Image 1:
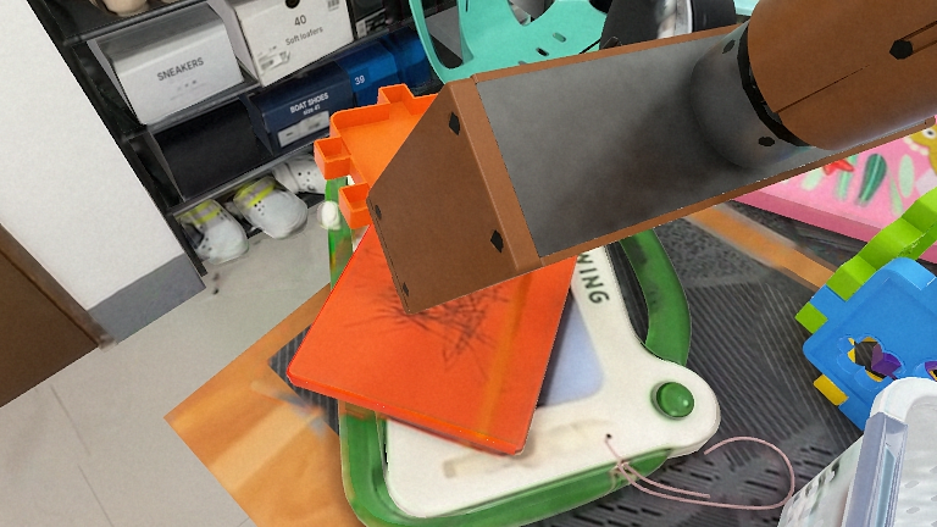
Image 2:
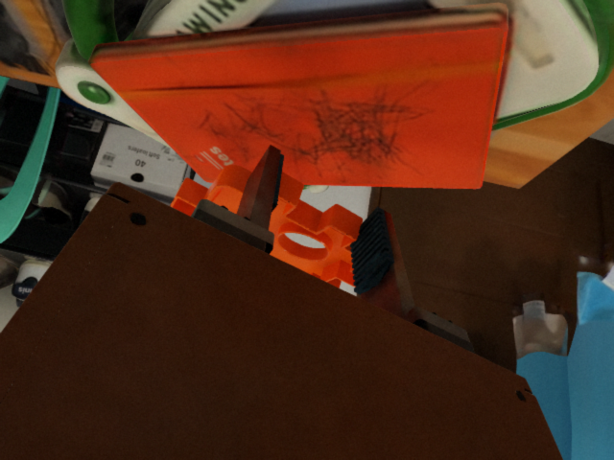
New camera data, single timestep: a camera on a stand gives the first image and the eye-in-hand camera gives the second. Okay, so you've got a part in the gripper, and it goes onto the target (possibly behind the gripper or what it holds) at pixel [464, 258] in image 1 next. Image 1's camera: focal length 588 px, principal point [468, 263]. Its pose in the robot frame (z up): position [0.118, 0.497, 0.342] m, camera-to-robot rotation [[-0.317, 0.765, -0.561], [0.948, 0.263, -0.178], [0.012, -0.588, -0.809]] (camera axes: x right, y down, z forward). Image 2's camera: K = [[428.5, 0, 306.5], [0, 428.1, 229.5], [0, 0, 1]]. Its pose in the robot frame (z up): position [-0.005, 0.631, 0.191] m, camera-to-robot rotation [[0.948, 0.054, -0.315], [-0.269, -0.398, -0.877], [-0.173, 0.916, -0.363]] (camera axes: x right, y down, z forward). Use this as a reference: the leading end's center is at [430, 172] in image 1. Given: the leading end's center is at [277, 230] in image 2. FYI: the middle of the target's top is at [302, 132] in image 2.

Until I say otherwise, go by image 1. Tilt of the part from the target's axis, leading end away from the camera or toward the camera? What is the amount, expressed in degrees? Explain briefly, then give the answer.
If it were straight, the part would be seen about 45° from end-on
It's seen about 46° from end-on
Its tail end leans 46 - 45 = 1° away from the camera, so its leading end points toward the camera
Final answer: toward, 1°

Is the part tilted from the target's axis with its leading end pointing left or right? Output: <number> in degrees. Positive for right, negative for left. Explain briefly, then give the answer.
Leading end at [430, 172]
10 mm back along its center line: [433, 159]
If it were straight, that would be at [429, 159]
The difference has a component of 3.1 px right
At about 1.77 px/mm, that's 3.1 / 1.77 = 1.8 mm
Its tail end leans asin(1.8 / 10) = 10° that way, so its leading end points left
Final answer: -10

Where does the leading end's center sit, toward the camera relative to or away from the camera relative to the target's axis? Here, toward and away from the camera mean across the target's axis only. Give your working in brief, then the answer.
Image 1: leading end at [430, 172], target at [464, 258]
Image 2: leading end at [277, 230], target at [302, 132]
Let g be the gap along the axis, d the offset away from image 1's camera, and s the offset to the right in image 1
s ≈ -18.8 mm
In image 1 it looks 49.7 mm out along the axis: 0.59 g + 0.8 d + 0.03 s = 49.7
In image 2 it looks 61.7 mm out along the axis: 0.83 g + 0.39 d - 0.4 s = 61.7
Solving: g = 54.7 mm, d = 22.5 mm
Final answer: away
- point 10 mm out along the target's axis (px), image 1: [464, 249]
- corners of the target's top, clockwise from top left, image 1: [423, 128], [602, 170], [523, 451], [285, 372]
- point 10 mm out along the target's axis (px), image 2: [299, 146]
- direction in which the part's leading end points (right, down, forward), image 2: [0.28, -0.84, 0.47]
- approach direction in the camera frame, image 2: [0.17, -0.92, 0.36]
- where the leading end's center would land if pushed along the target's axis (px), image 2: [293, 155]
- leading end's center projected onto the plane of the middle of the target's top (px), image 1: [434, 232]

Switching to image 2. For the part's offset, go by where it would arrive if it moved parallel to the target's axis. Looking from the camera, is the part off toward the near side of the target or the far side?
Far side

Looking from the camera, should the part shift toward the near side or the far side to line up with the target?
Near side
